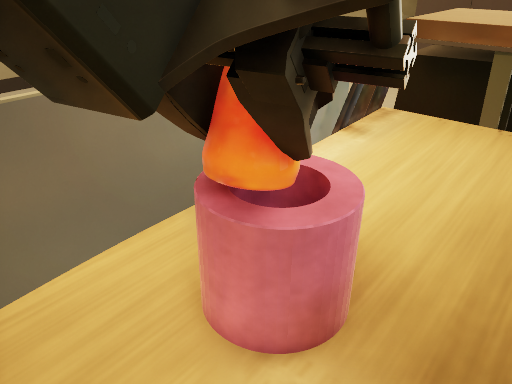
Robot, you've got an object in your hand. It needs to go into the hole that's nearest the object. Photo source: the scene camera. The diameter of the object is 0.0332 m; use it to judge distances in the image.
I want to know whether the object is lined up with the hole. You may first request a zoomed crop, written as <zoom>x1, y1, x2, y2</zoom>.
<zoom>100, 70, 370, 340</zoom>
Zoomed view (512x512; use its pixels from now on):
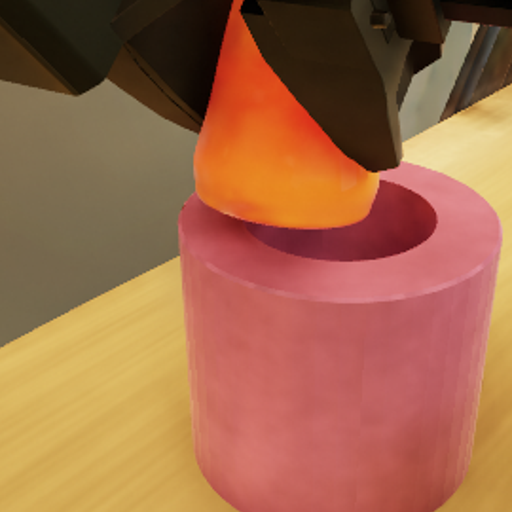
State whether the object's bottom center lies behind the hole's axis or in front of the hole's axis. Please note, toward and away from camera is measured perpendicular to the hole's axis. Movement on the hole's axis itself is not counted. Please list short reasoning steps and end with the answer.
Bottom at (282, 205), hole at (339, 213)
Gap along the axis ≈ 2.6 mm
Pushed straight in, it lands at (282, 217)
Its miss has a component of 5.5 px toward the viewer
Scale that way ≈ 2.43 px/mm
Offset = 5.5 / 2.43 = 2.3 mm
So: in front
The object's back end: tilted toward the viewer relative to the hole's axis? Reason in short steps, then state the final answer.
Bottom at (282, 205)
10 mm back along its center line: (289, 151)
If it were straight, that would be at (282, 153)
The difference has a component of 3.4 px away from the viewer
At about 2.16 px/mm, that's 3.4 / 2.16 = 1.6 mm
Its back end leans asin(1.6 / 10) = 9° that way, so its bottom points toward the viewer
So: no
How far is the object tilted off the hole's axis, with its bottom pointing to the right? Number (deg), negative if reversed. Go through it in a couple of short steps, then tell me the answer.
Bottom at (282, 205)
10 mm back along its center line: (289, 151)
If it were straight, that would be at (282, 153)
The difference has a component of 6.3 px to the right
At about 5.67 px/mm, that's 6.3 / 5.67 = 1.1 mm
Its back end leans asin(1.1 / 10) = 6° that way, so its bottom points to the left
So: -6
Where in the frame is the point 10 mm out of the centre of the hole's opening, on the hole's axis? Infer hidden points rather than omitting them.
(341, 163)
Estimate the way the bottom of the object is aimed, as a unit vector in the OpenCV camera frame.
[-0.12, 0.94, 0.32]
